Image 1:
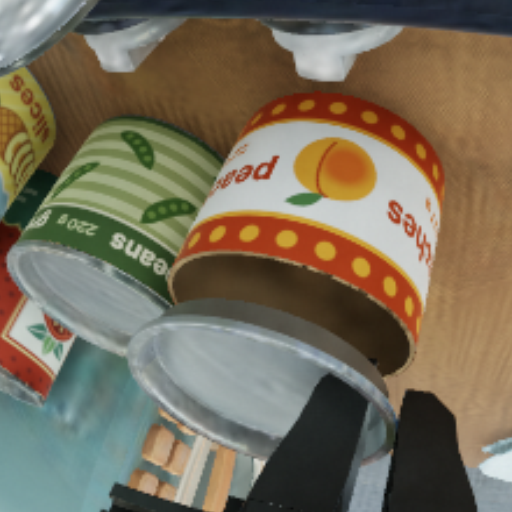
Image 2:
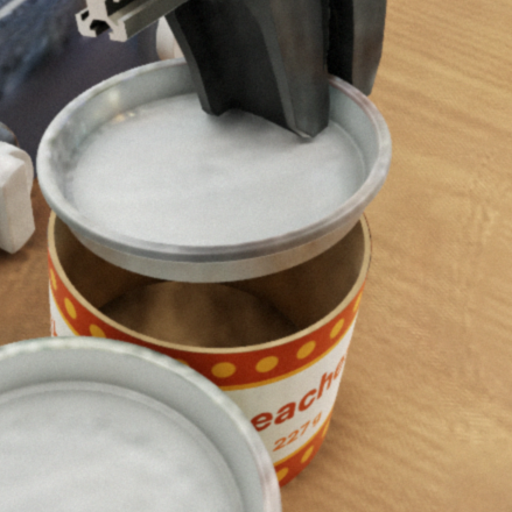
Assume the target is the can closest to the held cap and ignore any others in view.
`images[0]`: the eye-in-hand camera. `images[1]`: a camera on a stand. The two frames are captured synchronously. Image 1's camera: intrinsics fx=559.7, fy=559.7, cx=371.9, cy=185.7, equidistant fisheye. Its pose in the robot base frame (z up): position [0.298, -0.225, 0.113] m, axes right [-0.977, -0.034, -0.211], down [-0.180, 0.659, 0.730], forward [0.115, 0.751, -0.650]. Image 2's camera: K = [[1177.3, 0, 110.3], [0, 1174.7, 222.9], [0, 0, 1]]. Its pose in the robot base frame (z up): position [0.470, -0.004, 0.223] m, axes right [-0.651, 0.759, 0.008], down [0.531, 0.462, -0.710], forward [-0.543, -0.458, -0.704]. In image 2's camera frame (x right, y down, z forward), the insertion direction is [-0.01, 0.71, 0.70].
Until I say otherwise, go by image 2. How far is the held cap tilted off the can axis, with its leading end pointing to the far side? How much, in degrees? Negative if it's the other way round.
-6
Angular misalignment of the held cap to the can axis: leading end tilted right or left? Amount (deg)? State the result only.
7° right
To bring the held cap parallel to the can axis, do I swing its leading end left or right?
left
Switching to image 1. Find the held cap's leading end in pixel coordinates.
(267, 378)
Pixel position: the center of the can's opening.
(287, 327)
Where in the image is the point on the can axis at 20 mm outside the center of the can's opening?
(264, 398)
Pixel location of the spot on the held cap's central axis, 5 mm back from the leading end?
(261, 395)
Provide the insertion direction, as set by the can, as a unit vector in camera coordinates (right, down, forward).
[0.21, -0.73, 0.65]
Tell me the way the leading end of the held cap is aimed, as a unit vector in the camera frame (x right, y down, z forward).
[0.18, -0.62, 0.76]
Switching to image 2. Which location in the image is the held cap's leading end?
(213, 181)
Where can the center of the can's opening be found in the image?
(208, 230)
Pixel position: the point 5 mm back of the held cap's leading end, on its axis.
(211, 160)
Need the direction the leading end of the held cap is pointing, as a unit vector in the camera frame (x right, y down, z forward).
[0.10, 0.78, 0.61]
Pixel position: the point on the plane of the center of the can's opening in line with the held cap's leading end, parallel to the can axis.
(208, 234)
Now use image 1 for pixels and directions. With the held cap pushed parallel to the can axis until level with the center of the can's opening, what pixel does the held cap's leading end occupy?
(284, 327)
